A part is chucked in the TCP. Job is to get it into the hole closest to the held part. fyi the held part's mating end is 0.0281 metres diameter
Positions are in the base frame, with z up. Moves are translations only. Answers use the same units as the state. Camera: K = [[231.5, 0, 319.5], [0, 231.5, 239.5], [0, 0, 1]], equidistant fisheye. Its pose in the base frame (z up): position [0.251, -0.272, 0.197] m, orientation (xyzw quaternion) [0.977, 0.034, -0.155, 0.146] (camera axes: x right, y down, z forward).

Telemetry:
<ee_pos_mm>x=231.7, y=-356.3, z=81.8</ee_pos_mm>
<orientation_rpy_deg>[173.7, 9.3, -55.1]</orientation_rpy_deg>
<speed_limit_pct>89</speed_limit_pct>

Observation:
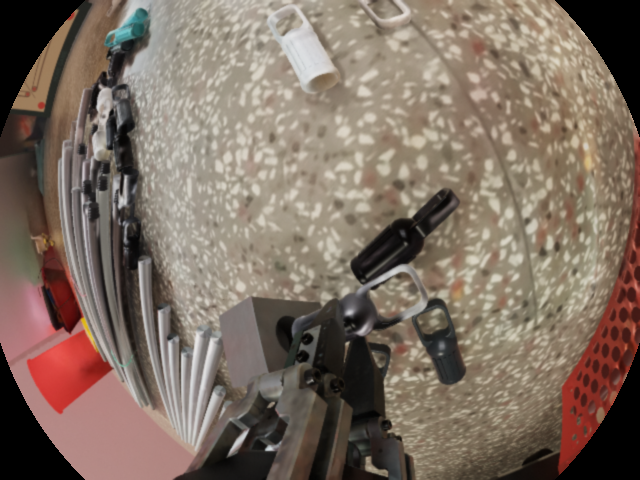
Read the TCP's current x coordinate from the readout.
231.7 mm
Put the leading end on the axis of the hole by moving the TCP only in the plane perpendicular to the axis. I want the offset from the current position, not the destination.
x=-3.2, y=4.0, z=-0.3
